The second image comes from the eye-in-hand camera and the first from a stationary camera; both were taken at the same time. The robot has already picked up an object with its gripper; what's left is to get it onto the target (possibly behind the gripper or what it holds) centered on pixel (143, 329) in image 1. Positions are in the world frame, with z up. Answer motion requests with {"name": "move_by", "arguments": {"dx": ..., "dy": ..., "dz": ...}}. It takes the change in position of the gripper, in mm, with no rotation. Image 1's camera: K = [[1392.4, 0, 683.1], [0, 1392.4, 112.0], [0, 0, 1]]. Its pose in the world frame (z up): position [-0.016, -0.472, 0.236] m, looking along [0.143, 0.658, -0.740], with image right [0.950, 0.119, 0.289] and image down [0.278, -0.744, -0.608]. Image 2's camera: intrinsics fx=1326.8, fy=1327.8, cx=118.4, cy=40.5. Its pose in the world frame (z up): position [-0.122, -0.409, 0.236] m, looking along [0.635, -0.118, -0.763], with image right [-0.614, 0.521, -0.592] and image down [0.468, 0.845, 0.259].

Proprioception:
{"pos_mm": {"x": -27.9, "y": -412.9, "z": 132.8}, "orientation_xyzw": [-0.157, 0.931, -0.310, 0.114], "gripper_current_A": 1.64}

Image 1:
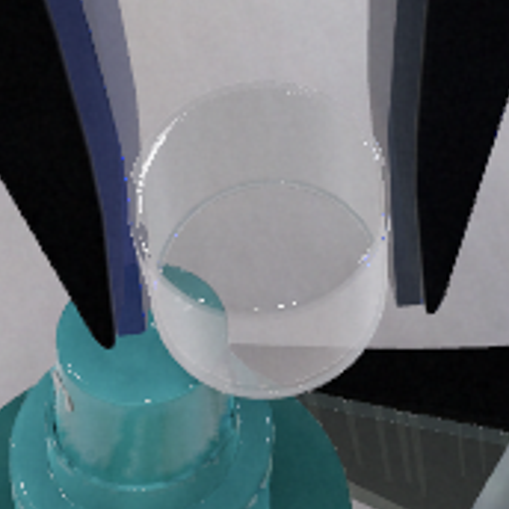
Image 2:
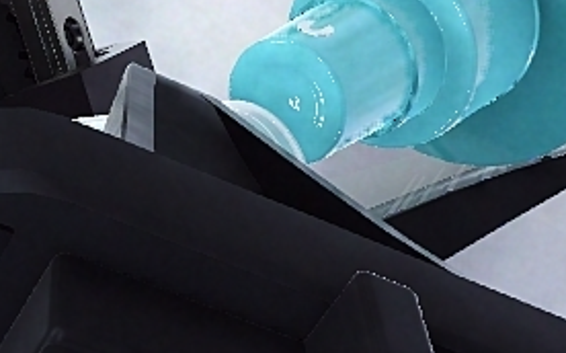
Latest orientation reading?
[-0.157, 0.931, -0.310, 0.114]
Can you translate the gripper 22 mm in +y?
{"name": "move_by", "arguments": {"dx": 0.0, "dy": 22.0, "dz": 0.0}}
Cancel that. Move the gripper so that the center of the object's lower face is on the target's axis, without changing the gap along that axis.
{"name": "move_by", "arguments": {"dx": -9.5, "dy": -5.6, "dz": 0.0}}
